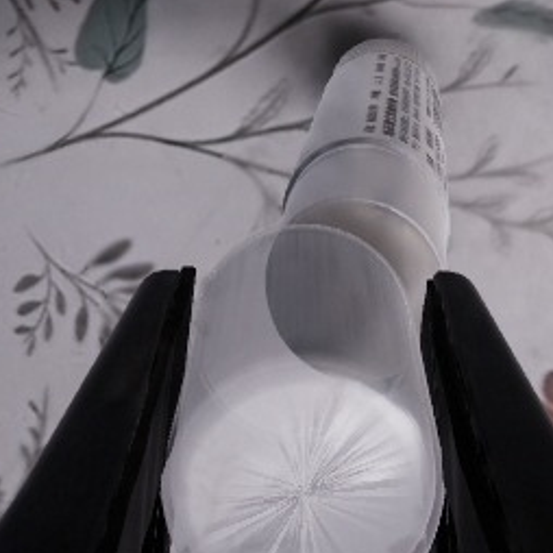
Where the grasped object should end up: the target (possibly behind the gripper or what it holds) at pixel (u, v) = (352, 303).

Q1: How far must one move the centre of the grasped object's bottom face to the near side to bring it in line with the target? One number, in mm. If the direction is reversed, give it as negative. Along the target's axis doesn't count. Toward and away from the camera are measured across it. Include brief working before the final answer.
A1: Leading end at (302, 333), target at (352, 303)
Gap along the axis ≈ 6.7 mm
Pushed straight on, it lands at (309, 303)
Its miss has a component of 10.3 px to the far side
Scale that way ≈ 7.87 px/mm
Offset = 10.3 / 7.87 = 1.3 mm
=> +1.3

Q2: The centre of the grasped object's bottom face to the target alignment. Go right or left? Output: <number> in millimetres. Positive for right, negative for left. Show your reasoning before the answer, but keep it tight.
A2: Leading end at (302, 333), target at (352, 303)
Gap along the axis ≈ 6.7 mm
Pushed straight on, it lands at (309, 303)
Its miss has a component of 42.1 px left
Scale that way ≈ 8.16 px/mm
Offset = 42.1 / 8.16 = 5.2 mm
=> +5.2

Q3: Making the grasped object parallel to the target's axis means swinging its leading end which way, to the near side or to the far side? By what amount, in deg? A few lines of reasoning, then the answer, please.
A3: Leading end at (302, 333)
20 mm back along its center line: (303, 453)
If it were straight, that would be at (273, 453)
The difference has a component of 6.5 px to the near side
At about 10.29 px/mm, that's 6.5 / 10.29 = 0.6 mm
Its rear end leans asin(0.6 / 20) = 2° that way, so its leading end points to the far side
=> 2° to the near side

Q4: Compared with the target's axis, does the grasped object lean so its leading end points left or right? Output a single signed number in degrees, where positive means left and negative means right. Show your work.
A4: Leading end at (302, 333)
20 mm back along its center line: (303, 453)
If it were straight, that would be at (273, 453)
The difference has a component of 28.9 px right
At about 10.77 px/mm, that's 28.9 / 10.77 = 2.7 mm
Its rear end leans asin(2.7 / 20) = 8° that way, so its leading end points left
=> +8
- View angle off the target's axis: 29°
